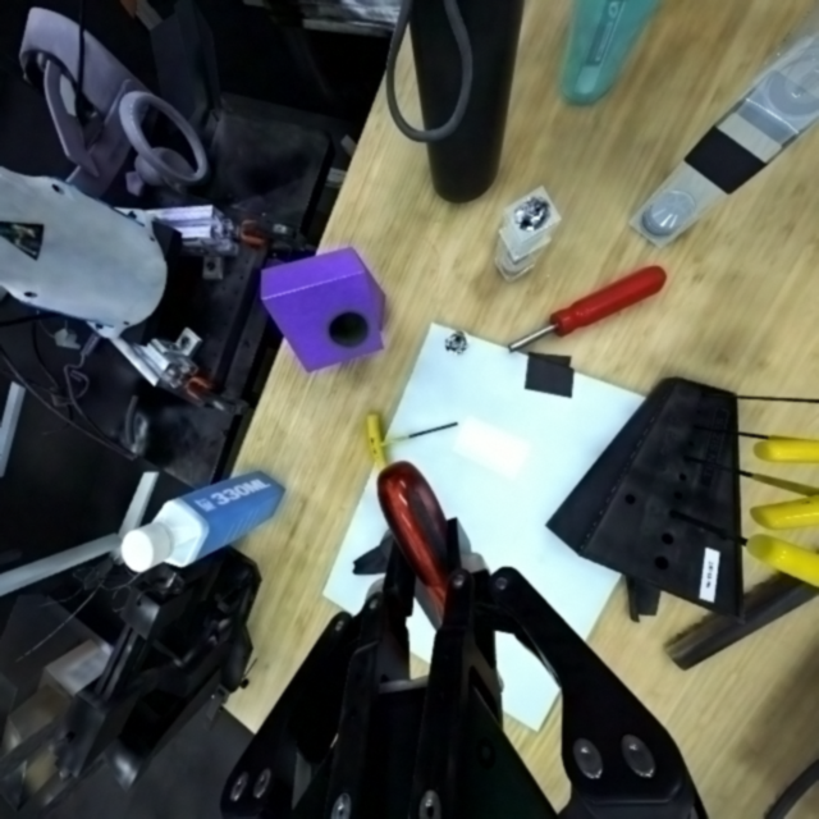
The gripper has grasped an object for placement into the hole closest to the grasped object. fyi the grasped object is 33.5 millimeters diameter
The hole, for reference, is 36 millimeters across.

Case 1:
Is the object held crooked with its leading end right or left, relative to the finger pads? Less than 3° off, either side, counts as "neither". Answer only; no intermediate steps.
neither
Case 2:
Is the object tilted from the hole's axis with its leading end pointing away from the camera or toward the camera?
toward
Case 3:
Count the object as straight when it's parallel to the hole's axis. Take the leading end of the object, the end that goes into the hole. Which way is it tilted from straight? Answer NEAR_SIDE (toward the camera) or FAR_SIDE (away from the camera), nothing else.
NEAR_SIDE
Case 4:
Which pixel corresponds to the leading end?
[391, 465]
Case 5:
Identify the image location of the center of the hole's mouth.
[349, 330]
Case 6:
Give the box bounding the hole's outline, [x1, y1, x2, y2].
[329, 312, 368, 346]
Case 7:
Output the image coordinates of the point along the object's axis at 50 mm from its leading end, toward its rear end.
[425, 537]
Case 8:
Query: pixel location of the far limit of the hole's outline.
[354, 346]
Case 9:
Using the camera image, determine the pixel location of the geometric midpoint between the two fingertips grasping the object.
[430, 537]
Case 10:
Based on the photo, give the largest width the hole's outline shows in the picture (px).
39 px
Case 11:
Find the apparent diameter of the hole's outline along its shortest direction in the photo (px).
34 px
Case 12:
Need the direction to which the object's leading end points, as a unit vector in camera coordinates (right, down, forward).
[-0.42, -0.91, -0.08]
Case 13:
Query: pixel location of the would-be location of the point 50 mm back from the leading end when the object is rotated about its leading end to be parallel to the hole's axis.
[421, 556]
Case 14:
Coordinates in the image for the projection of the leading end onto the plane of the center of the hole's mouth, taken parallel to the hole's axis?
[346, 331]
